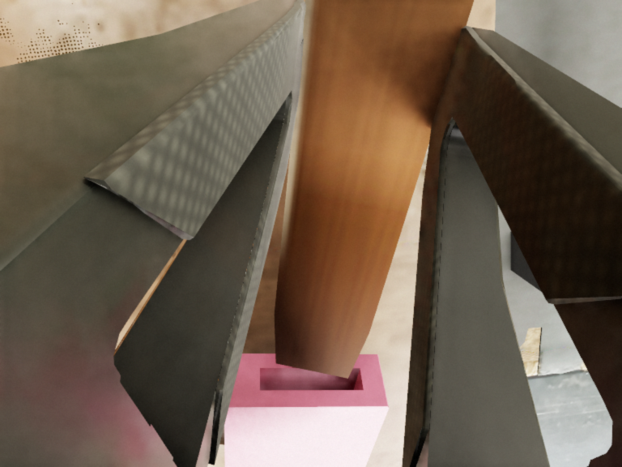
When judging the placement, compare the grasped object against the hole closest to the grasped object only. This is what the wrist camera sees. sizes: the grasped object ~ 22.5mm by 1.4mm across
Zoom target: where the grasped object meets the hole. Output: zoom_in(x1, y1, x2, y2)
zoom_in(150, 137, 480, 467)
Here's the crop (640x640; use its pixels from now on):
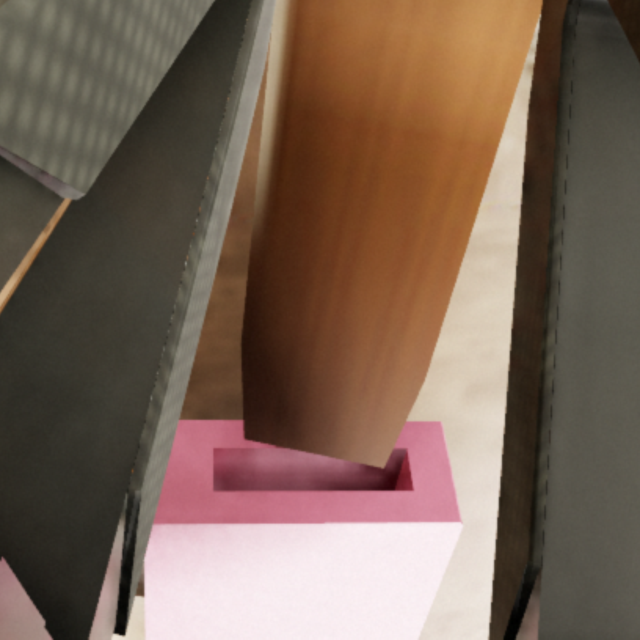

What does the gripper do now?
Roll the grasped object 13 deg anticlockwise, as seen from its tail end. Then slide it straight in.
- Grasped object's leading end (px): (314, 449)
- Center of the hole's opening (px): (313, 469)
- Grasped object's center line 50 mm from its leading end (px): (371, 171)
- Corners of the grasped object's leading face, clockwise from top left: (245, 430), (386, 459), (385, 468), (243, 439)
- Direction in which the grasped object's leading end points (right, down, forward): [-0.11, 0.73, 0.67]

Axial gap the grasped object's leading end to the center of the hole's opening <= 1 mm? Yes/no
No
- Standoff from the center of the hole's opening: 7.3 mm
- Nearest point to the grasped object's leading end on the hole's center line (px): (318, 439)
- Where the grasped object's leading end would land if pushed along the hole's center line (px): (308, 479)
